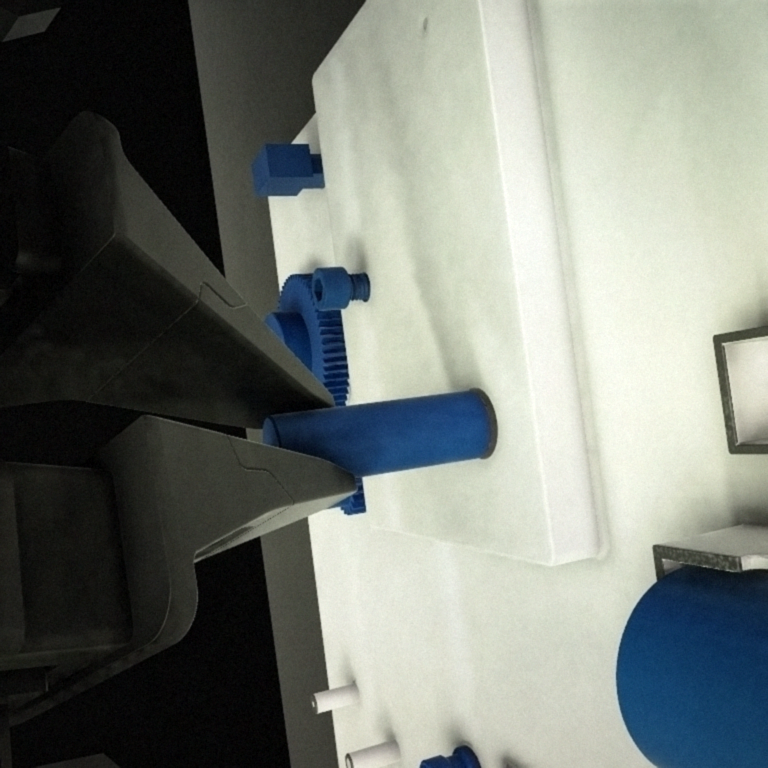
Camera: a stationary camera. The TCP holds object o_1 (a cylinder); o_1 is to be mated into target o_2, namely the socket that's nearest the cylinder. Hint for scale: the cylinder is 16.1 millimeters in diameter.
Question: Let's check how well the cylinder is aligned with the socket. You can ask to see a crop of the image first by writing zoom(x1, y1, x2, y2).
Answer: zoom(230, 240, 530, 540)
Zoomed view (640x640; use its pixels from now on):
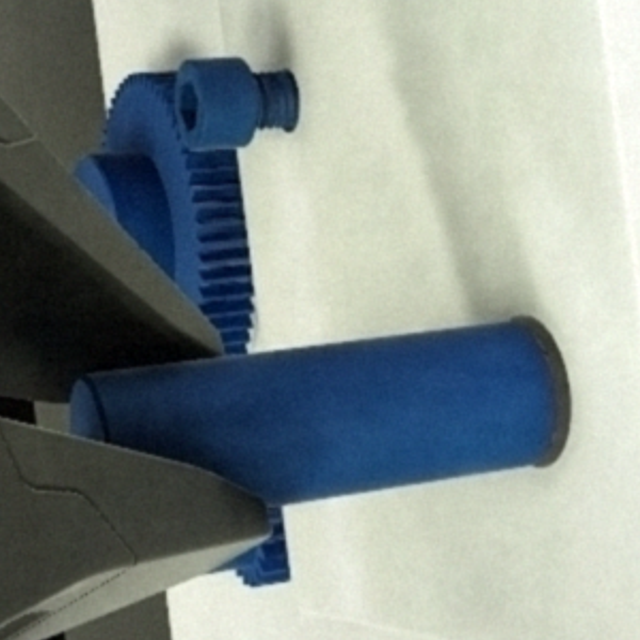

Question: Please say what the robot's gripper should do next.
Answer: It's lined up and straight, so guide it straight in.

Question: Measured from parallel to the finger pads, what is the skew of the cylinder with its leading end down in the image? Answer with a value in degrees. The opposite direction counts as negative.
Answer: 0

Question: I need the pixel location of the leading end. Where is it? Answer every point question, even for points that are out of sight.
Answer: (523, 392)

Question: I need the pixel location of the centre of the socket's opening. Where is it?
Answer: (529, 391)

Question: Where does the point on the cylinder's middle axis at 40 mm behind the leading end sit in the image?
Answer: (176, 442)

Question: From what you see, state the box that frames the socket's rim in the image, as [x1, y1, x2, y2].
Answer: [492, 317, 569, 466]

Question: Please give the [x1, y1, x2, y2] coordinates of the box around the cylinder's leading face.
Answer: [489, 320, 559, 465]

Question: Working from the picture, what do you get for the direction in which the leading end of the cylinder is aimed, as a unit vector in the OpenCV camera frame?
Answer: [0.93, -0.11, 0.36]

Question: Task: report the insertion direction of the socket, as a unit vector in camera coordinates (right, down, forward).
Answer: [0.91, -0.10, 0.39]

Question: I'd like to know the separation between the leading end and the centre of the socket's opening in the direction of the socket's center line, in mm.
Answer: 0.7 mm

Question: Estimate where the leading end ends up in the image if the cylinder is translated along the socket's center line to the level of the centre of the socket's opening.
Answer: (528, 391)
